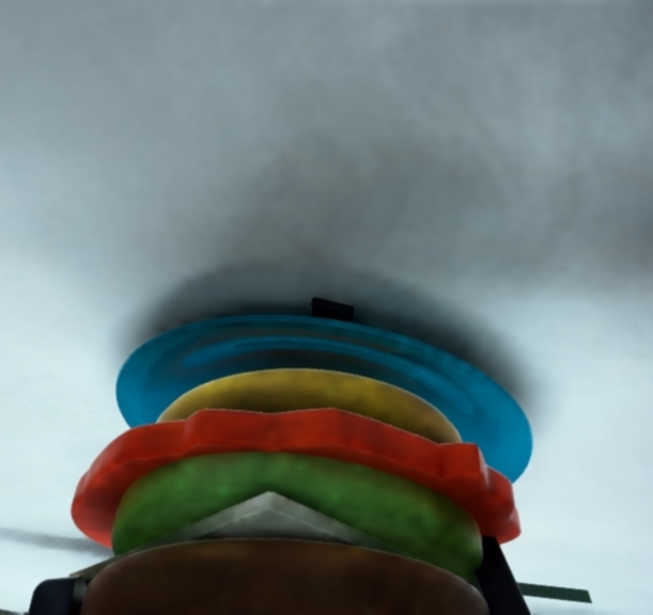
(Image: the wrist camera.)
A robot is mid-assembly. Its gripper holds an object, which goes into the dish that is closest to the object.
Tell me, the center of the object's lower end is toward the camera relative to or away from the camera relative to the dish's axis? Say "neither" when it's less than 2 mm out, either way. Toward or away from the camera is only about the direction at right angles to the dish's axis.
Toward
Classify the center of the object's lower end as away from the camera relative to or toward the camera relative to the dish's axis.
Toward
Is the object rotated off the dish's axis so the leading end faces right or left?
Left
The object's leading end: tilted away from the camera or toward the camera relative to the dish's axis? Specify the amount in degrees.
Away, 0.9 deg
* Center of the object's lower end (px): (307, 441)
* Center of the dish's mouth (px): (318, 442)
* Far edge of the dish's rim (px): (306, 506)
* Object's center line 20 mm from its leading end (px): (301, 542)
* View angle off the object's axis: 64.3 deg
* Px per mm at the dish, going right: 4.1
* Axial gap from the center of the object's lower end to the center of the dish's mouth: 0.0110 m
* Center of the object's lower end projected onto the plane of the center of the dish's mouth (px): (316, 394)
